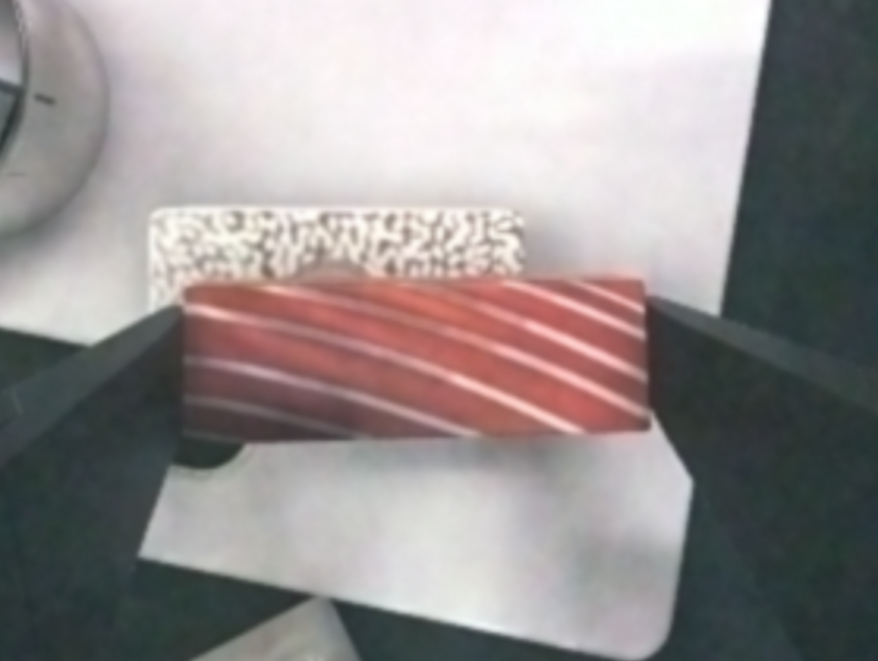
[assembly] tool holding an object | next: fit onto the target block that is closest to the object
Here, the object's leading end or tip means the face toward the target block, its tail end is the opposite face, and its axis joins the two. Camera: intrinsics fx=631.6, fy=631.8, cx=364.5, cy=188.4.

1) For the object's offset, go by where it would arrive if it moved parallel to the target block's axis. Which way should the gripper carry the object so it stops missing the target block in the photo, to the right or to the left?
It should carry it to the left.

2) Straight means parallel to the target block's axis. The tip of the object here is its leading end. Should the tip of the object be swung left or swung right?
It should be swung right.

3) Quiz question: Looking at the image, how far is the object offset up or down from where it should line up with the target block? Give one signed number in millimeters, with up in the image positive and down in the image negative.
-6 mm

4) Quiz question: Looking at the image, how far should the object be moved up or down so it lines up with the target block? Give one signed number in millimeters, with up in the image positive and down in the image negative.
+6 mm

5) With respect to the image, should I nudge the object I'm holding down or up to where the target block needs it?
up
